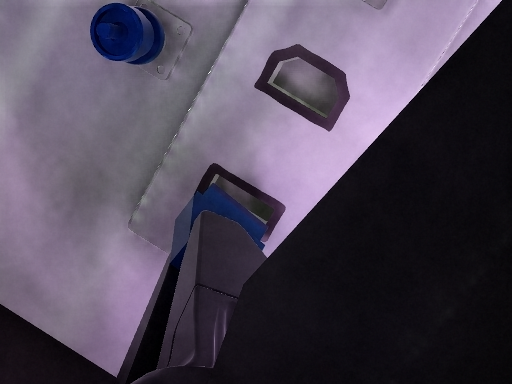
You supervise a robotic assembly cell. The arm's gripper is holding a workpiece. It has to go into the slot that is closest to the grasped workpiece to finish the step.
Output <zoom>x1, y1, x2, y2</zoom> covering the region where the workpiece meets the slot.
<zoom>160, 150, 290, 280</zoom>
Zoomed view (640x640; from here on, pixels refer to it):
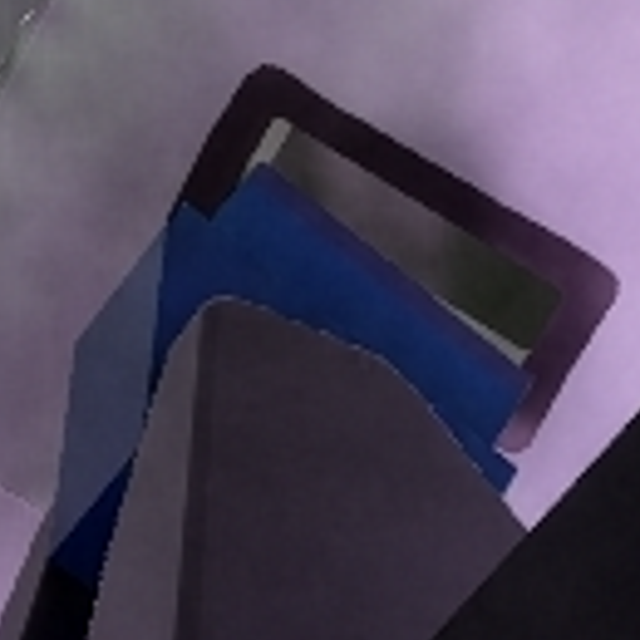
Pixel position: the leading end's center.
[365, 308]
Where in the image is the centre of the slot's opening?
[388, 257]
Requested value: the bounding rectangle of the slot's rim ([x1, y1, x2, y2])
[211, 112, 567, 400]
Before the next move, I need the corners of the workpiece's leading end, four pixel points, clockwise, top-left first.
[262, 159], [535, 378], [466, 453], [199, 240]
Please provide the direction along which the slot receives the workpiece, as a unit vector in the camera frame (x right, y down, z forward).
[0.16, -0.19, 0.97]
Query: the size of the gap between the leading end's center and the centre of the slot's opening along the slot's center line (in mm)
9.5
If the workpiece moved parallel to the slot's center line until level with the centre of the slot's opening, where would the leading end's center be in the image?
[399, 270]
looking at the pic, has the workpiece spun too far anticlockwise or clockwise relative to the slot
clockwise
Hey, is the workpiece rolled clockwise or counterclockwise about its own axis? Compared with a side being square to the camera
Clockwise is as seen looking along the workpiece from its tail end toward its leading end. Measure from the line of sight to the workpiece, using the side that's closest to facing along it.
Clockwise
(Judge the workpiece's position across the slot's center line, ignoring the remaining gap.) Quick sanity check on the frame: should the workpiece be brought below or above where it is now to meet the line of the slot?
Above
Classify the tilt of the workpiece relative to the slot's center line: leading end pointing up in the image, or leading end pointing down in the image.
Up
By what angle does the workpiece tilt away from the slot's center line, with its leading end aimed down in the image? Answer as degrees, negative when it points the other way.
-14
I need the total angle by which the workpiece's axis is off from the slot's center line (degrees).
17
